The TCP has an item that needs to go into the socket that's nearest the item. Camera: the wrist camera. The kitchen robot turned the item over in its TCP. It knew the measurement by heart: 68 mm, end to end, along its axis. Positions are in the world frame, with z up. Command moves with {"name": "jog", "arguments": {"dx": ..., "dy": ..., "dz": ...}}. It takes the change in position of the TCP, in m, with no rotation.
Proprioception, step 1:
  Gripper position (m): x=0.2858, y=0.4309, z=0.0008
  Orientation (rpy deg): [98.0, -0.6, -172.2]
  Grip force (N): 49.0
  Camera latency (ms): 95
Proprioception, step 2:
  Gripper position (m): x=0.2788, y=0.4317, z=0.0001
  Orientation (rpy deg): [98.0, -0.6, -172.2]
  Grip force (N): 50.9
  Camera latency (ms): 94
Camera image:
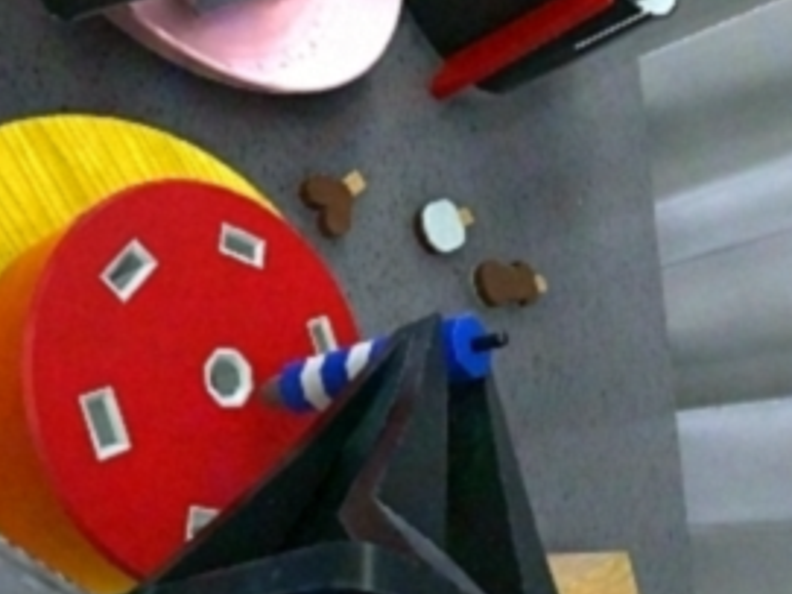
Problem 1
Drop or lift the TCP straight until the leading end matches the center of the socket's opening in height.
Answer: {"name": "jog", "arguments": {"dx": 0.0000, "dy": 0.0000, "dz": -0.0087}}
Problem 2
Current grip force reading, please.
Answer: 50.9 N
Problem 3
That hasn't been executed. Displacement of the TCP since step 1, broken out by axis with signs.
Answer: x=-0.0070, y=0.0008, z=-0.0007
